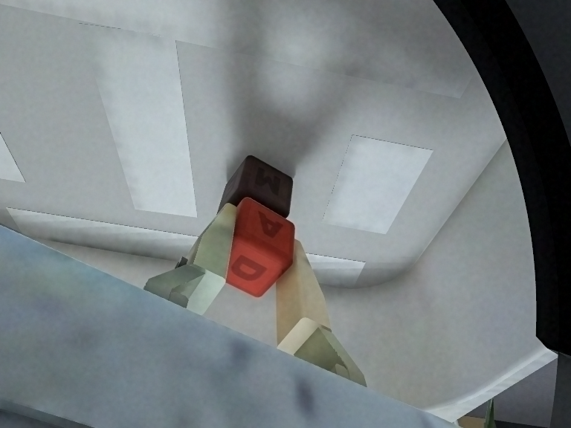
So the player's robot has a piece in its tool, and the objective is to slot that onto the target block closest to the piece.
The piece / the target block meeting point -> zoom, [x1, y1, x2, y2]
[190, 170, 330, 310]
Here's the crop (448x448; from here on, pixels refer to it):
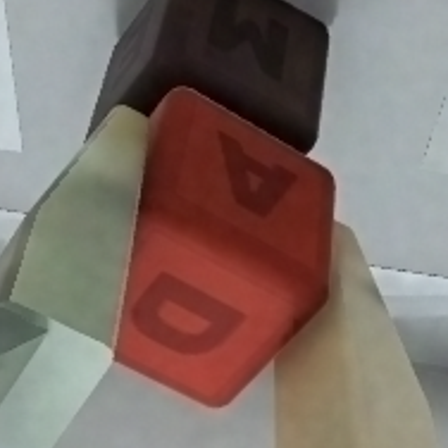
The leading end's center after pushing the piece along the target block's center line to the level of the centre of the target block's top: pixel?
[216, 159]
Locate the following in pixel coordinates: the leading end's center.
[211, 185]
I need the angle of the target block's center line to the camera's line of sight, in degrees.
48
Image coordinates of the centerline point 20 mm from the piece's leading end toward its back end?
[196, 258]
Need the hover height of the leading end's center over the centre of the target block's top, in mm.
6.3
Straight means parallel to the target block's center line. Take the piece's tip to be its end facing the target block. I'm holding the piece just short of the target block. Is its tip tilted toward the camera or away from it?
Away from the camera.
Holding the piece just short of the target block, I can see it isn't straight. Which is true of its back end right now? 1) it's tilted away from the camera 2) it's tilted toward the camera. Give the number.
2
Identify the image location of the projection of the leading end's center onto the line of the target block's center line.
[189, 182]
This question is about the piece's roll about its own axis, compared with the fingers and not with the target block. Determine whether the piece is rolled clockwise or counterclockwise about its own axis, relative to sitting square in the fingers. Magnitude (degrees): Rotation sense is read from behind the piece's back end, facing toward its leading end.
1° clockwise
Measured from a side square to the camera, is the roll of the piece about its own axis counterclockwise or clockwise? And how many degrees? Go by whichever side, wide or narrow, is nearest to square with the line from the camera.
23° clockwise
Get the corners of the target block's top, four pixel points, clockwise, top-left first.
[158, 65], [316, 147], [226, 235], [79, 165]
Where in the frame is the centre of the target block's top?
[195, 156]
